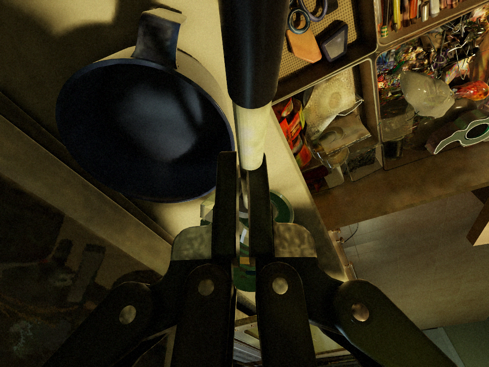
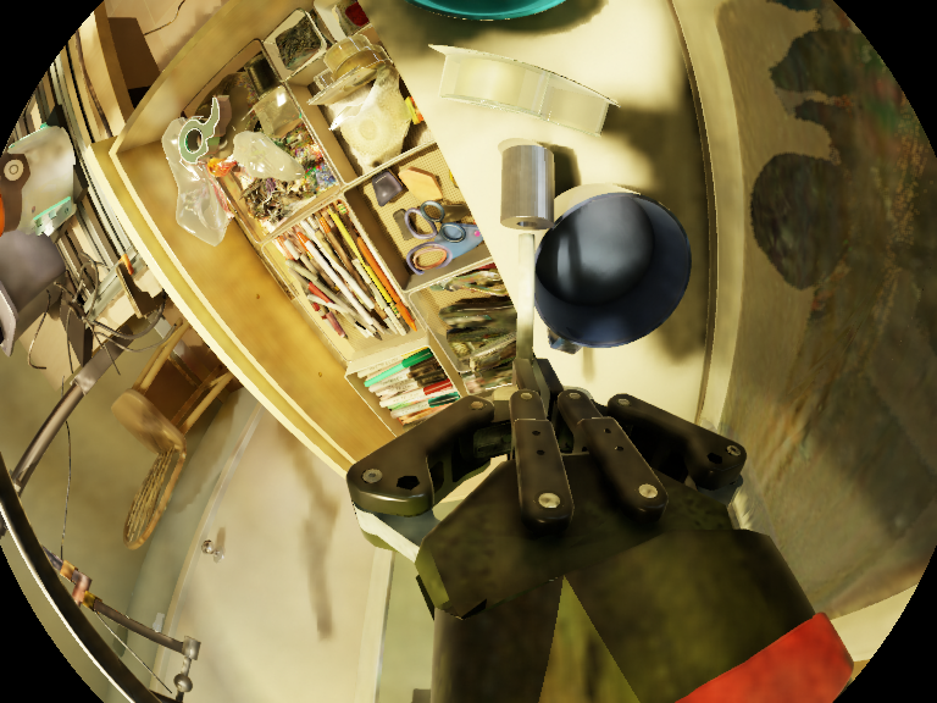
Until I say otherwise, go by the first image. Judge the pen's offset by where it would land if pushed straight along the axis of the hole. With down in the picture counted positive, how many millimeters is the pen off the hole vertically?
8.3 mm
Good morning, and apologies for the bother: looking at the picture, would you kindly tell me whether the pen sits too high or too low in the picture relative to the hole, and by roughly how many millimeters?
Too low, by 8.3 mm
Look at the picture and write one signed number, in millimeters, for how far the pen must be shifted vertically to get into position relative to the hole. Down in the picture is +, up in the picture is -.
-8.3 mm
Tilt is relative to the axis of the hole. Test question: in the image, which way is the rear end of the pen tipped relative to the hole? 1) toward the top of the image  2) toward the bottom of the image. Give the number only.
1
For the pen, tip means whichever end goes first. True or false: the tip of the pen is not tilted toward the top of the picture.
True
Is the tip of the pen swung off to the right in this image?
Yes.
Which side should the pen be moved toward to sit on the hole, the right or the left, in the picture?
left
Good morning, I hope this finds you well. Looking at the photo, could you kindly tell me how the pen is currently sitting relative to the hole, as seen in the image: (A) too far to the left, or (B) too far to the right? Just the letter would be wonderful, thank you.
B
